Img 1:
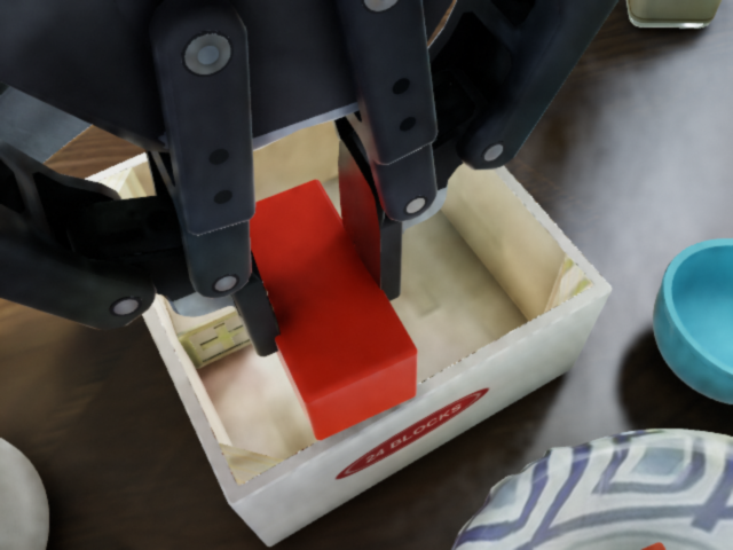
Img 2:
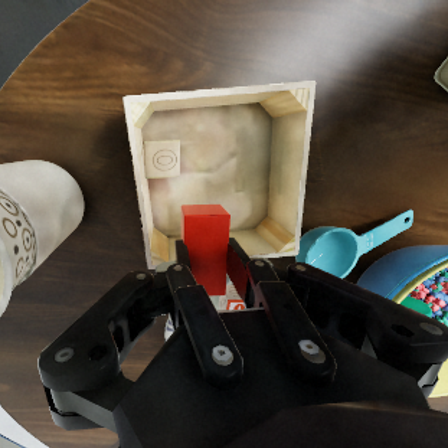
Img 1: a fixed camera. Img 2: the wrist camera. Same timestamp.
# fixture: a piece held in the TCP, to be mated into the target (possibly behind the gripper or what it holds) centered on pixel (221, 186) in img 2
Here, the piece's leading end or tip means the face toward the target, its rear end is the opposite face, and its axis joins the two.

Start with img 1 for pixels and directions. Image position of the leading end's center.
(322,330)

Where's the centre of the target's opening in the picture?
(328,231)

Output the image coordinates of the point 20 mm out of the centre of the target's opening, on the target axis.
(322,194)

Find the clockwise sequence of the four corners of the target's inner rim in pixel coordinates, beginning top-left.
(94,183), (391,52), (594,286), (237,487)

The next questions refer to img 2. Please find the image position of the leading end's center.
(200,242)

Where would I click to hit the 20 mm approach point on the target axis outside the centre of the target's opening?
(228,191)

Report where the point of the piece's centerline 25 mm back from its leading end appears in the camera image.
(205,256)

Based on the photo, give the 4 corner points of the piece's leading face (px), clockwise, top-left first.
(180,204), (220,203), (217,275), (181,277)

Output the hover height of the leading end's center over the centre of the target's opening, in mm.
14.2 mm

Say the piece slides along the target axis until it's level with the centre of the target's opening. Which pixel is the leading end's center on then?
(197,235)

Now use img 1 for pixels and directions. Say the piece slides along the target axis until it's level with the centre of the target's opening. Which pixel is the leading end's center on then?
(327,351)

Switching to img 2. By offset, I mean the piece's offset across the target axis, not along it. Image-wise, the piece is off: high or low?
Low

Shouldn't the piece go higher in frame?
Yes

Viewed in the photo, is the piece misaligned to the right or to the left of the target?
Left

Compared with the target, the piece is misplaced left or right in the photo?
Left

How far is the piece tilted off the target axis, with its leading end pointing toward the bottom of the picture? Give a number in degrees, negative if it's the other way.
1

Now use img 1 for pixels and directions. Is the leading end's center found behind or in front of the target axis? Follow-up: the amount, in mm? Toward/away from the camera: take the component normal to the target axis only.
In front, 43.2 mm

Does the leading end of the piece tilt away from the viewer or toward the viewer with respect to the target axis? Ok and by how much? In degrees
Toward, 1°

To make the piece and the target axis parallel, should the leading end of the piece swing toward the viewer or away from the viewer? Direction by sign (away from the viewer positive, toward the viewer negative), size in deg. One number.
1
